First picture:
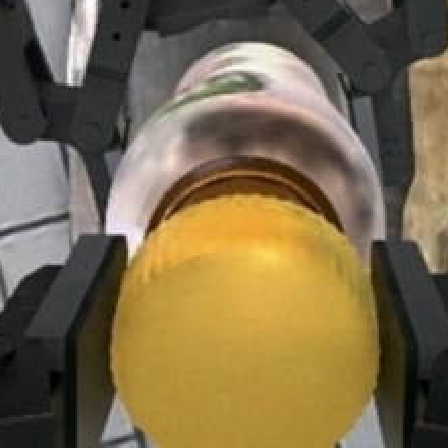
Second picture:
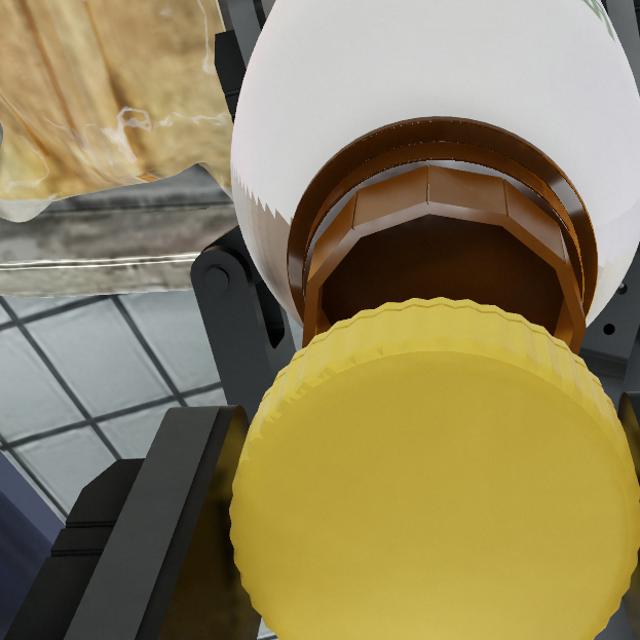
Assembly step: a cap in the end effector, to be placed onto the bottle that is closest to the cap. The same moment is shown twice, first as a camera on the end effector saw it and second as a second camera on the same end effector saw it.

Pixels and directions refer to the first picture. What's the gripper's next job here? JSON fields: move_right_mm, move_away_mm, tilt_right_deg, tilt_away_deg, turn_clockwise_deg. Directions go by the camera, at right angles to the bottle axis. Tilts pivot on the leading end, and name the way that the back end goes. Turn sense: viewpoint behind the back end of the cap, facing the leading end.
{"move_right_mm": -0.7, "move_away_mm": 3.2, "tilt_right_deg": 0, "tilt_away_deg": -16, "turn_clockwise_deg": 0}
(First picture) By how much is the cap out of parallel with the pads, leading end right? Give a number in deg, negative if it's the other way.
0
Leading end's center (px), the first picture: [246, 309]
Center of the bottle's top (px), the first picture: [243, 284]
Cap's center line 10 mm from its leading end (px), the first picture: [245, 350]
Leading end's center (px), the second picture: [439, 484]
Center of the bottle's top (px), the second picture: [444, 338]
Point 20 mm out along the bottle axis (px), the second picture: [444, 440]
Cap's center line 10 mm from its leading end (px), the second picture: [438, 528]
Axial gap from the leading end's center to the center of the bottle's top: 23.4 mm
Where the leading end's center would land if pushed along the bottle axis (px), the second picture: [439, 361]
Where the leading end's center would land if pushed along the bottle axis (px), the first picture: [247, 266]
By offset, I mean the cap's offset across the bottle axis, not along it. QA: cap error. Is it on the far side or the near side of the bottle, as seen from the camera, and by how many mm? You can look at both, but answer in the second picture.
Far side, 3.2 mm
